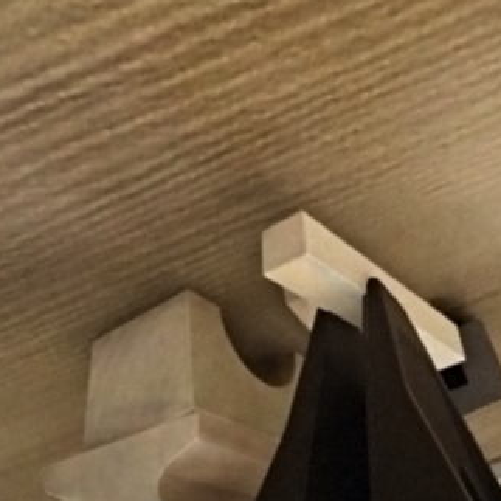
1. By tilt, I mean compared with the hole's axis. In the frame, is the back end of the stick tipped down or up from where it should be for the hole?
up
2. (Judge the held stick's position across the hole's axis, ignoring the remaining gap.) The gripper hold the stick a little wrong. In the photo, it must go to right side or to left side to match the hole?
Left side
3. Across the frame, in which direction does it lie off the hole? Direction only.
right
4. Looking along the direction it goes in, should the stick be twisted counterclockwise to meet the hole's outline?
Yes.
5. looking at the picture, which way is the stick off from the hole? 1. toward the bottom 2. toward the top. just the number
2
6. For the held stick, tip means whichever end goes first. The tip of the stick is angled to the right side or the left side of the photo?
It is angled to the right side.
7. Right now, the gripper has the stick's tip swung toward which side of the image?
Right
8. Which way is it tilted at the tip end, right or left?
right
